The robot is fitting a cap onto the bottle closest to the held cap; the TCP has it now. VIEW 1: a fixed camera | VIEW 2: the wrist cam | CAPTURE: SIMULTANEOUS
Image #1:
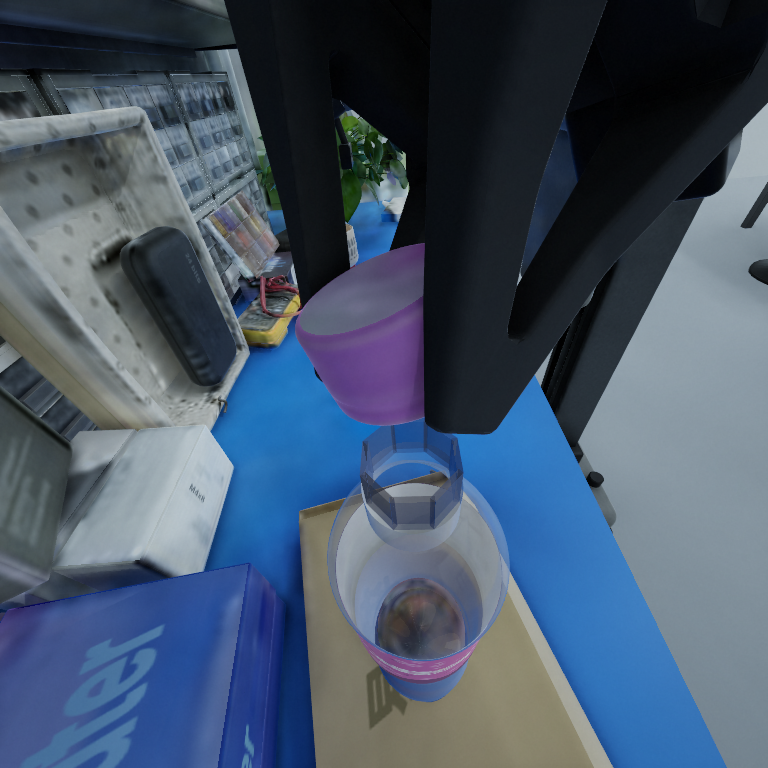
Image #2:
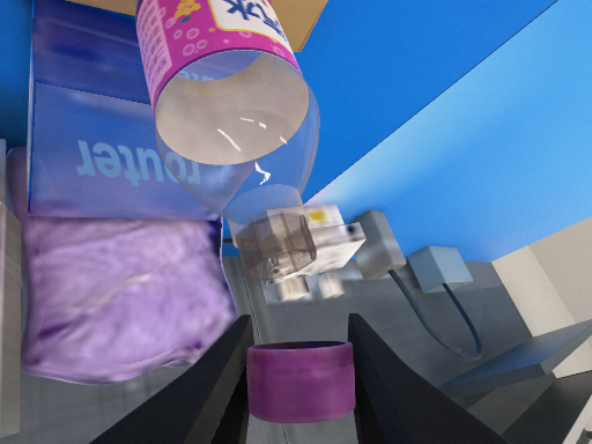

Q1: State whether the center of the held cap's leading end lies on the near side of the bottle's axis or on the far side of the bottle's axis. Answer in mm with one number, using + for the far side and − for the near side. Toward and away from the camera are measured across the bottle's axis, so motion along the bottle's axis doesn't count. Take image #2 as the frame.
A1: -2.7

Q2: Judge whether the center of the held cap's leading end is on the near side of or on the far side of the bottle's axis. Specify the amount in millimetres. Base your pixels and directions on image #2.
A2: near side, 2.7 mm

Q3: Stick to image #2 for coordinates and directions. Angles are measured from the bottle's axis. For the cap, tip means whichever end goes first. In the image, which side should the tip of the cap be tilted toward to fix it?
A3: Left

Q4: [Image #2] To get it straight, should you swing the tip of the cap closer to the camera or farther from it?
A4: farther

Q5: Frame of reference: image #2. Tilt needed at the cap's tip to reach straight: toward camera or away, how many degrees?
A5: Away, 11°
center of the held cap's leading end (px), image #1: (408, 364)
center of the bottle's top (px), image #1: (410, 455)
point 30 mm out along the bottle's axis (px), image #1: (405, 354)
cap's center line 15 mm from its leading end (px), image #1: (376, 295)
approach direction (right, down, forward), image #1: [0.08, 0.73, 0.68]
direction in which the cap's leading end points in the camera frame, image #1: [0.39, 0.71, 0.58]
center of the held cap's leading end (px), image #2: (299, 344)
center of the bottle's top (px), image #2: (282, 265)
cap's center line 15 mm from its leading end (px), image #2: (302, 402)
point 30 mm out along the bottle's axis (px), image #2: (311, 361)
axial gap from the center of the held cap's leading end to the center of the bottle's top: 24.8 mm
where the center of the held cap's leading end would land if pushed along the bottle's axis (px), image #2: (275, 265)
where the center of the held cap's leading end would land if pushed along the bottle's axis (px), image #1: (411, 444)

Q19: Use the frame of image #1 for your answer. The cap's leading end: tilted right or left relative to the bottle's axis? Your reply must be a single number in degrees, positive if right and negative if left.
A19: 18

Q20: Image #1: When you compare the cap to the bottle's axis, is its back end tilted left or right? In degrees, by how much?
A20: left, 18°
